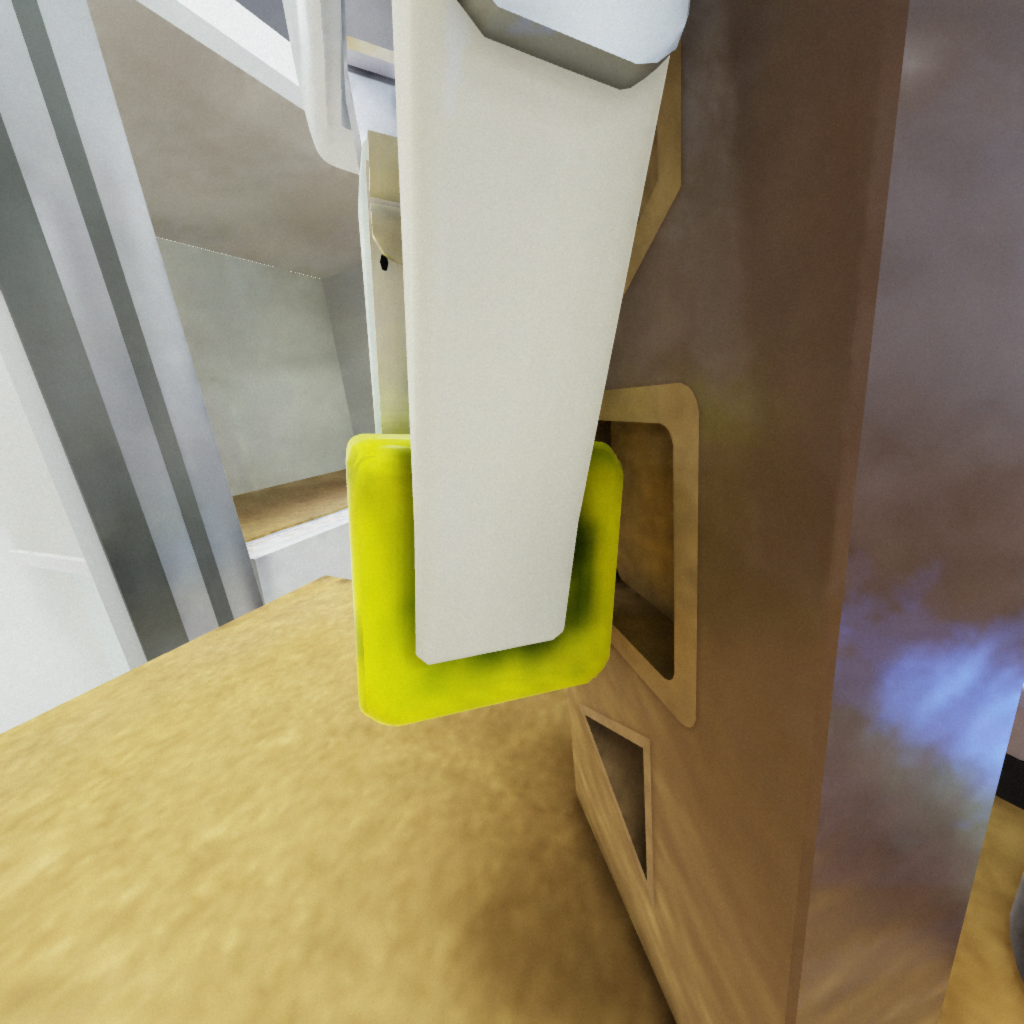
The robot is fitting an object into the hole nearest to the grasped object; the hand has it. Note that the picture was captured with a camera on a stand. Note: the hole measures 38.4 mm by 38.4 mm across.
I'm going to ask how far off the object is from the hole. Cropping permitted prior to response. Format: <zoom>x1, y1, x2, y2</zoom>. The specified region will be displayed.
<zoom>290, 260, 790, 760</zoom>
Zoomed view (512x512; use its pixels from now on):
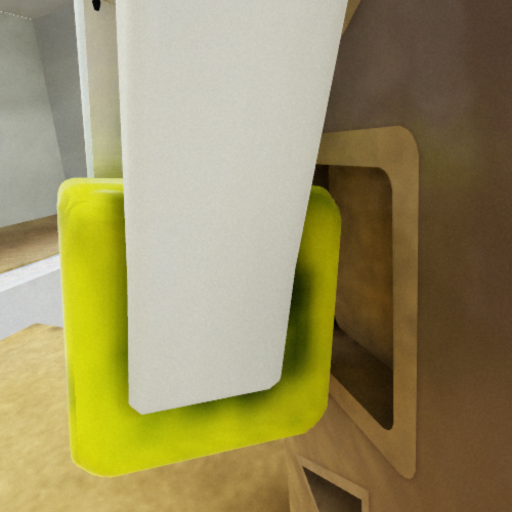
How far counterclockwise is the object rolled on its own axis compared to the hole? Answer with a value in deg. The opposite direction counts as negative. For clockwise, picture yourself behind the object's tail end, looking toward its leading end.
1
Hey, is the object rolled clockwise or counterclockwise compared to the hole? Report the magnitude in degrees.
1 deg counterclockwise
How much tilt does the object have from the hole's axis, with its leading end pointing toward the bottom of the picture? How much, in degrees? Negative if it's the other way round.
5
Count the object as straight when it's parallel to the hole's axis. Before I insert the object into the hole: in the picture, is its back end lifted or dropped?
Lifted
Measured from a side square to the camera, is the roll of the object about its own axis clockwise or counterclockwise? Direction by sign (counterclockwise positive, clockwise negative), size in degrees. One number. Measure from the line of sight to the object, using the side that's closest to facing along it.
-17
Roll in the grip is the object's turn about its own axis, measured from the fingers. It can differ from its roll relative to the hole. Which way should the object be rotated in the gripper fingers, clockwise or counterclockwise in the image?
Clockwise
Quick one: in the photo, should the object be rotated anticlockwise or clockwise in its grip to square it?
It should be rotated clockwise in its grip.
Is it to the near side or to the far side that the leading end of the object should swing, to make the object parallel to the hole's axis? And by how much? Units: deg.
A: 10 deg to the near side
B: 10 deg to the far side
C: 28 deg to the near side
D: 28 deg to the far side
A
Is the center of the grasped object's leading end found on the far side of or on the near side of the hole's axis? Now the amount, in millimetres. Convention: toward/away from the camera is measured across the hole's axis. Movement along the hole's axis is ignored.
0.3 mm to the far side
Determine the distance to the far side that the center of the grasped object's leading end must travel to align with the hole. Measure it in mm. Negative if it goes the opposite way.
-0.3
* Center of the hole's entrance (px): (326, 276)
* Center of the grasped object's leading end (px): (280, 286)
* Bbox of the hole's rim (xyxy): [279, 162, 393, 439]
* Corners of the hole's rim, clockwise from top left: (279, 162), (392, 167), (393, 439), (292, 333)
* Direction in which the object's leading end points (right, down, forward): [0.93, -0.05, 0.36]
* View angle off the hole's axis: 66 deg
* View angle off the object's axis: 62 deg
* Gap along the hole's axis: 8.5 mm
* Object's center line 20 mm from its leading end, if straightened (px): (164, 307)
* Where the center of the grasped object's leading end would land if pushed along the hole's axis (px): (326, 277)
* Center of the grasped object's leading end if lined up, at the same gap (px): (281, 284)
